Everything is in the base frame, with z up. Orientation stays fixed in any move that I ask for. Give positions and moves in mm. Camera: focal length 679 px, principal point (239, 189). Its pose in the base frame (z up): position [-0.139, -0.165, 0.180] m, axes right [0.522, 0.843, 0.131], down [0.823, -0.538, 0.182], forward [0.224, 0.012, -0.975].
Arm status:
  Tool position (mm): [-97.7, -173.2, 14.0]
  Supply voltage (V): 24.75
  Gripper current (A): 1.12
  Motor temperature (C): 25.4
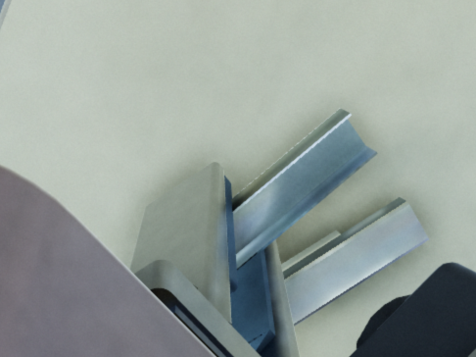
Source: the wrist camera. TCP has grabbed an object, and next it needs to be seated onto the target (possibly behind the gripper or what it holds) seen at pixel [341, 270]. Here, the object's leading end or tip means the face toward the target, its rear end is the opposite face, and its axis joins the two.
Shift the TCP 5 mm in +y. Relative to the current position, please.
[0.0, 5.0, 0.0]
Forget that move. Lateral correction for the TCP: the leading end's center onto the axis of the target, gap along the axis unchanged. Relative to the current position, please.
[30.6, 5.9, 0.0]
